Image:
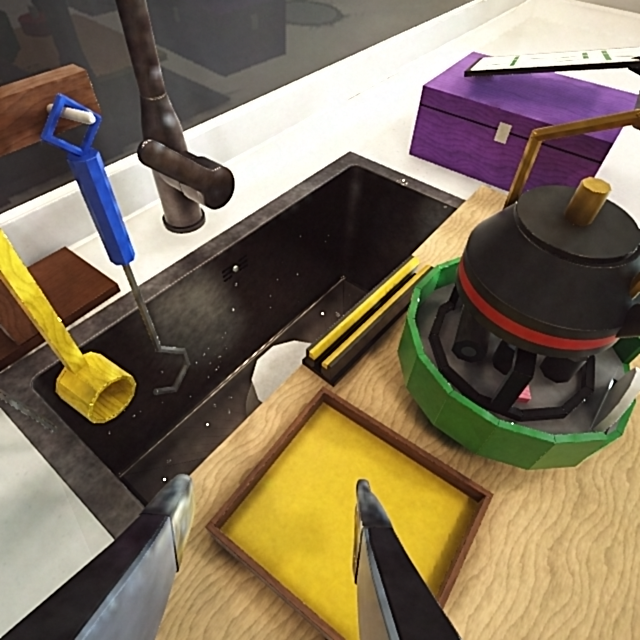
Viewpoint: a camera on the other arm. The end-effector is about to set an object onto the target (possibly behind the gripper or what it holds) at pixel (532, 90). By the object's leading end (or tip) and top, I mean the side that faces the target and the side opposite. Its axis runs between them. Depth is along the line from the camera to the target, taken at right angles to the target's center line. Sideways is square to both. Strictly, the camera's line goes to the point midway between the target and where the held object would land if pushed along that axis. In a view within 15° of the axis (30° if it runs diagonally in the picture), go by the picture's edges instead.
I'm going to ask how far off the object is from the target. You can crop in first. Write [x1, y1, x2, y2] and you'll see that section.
[320, 0, 640, 320]
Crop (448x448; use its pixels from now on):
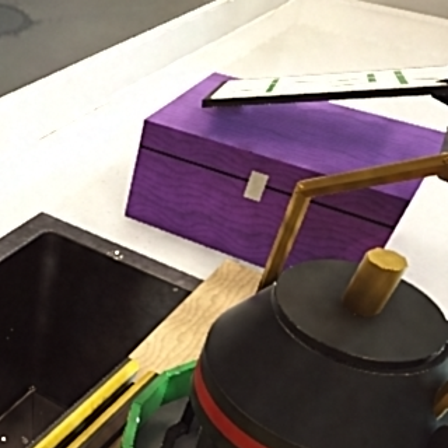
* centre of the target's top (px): [297, 126]
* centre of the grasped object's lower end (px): [332, 90]
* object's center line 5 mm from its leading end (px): [333, 83]
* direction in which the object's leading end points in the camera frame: [0.10, 0.81, 0.58]
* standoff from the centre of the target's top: 34.4 mm
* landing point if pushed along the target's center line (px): [314, 133]
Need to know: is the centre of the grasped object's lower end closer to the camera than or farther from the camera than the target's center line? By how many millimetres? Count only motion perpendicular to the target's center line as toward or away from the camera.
Hard to tell from this view: somewhere between 15.0 mm closer and 1.0 mm closer. A closer look or another angle would help.
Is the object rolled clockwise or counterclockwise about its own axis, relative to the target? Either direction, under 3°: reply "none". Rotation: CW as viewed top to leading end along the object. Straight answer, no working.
counterclockwise
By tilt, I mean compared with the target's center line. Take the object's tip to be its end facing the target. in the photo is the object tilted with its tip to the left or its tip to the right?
right
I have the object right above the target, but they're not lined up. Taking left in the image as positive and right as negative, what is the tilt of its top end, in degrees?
13°
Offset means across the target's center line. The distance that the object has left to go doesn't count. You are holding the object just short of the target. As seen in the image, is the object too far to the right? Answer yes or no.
Yes
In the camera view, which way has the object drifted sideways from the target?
To the right
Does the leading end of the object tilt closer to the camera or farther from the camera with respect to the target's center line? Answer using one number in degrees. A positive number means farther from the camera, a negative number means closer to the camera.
-10
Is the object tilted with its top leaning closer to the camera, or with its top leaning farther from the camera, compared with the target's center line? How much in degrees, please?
10° farther
